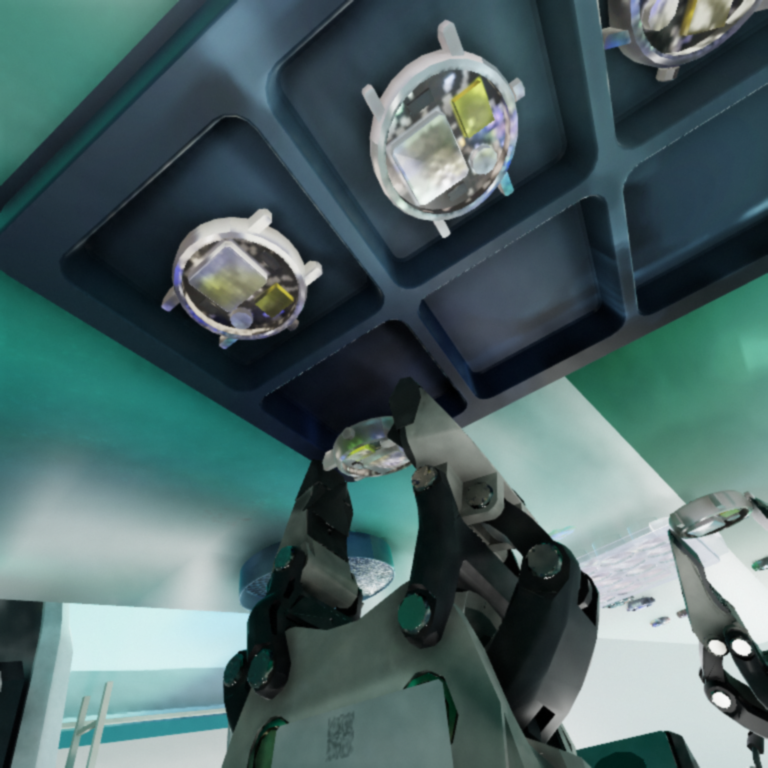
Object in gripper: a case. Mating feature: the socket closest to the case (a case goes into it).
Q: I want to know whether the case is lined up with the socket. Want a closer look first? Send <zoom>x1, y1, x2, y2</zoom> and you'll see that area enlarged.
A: <zoom>100, 200, 520, 620</zoom>
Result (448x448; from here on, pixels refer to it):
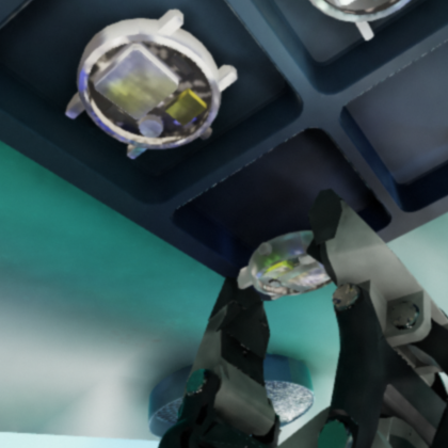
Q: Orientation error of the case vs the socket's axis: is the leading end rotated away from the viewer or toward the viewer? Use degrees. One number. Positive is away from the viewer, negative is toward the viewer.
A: -8.7
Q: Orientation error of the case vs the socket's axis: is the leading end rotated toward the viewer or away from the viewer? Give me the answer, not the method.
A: Toward
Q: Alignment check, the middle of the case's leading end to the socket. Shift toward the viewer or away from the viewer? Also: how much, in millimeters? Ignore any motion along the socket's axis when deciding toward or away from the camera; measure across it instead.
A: 15 mm toward
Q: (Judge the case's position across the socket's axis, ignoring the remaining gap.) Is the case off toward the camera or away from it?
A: away
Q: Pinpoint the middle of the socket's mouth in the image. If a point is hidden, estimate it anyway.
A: (289, 219)
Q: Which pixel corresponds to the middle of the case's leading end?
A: (295, 253)
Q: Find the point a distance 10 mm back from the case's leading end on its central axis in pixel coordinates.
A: (300, 276)
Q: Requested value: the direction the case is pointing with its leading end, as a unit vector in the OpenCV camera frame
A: [-0.20, -0.80, 0.56]
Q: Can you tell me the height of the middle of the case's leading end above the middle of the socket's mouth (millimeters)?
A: 4
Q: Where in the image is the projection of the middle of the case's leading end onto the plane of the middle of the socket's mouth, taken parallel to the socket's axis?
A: (293, 244)
